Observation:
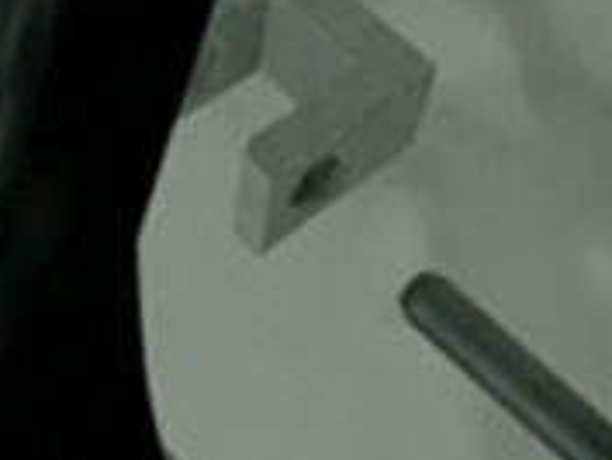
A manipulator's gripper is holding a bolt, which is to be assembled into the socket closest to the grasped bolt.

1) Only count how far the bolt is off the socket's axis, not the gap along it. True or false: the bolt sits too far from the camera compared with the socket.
True

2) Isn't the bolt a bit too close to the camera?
No

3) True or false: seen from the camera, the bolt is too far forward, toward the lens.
False

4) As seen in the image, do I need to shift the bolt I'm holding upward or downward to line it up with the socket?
upward

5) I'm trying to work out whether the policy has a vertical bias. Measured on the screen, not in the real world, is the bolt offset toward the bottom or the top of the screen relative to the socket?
Bottom
